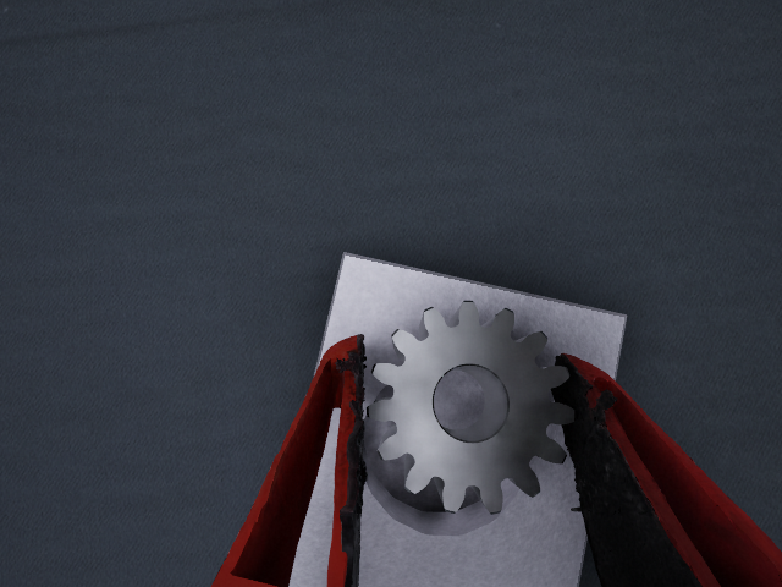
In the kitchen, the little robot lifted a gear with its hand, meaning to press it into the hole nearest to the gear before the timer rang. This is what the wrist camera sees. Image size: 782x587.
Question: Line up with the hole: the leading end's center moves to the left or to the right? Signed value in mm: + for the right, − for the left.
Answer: -2.7

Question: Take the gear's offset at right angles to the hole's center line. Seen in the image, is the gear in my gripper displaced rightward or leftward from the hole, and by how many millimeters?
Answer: Rightward, 2.7 mm

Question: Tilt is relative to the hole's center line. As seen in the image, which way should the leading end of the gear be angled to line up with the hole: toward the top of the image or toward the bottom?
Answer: top

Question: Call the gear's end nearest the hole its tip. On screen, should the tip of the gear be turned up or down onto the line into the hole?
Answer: up

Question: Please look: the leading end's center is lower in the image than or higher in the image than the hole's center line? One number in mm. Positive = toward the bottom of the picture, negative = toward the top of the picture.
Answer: -13.7

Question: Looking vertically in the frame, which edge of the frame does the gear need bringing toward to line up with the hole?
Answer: The bottom edge
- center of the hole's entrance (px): (443, 448)
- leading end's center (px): (455, 399)
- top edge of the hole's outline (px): (442, 363)
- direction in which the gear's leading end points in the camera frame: [0.02, 0.21, 0.98]
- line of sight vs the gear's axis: 7 degrees
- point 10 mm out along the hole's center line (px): (447, 458)

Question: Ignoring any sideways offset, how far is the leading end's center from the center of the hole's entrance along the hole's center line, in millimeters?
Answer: Unclear from nearly end-on: about 1 to 15 mm. A look from the side would help.
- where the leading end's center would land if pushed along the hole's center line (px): (452, 396)
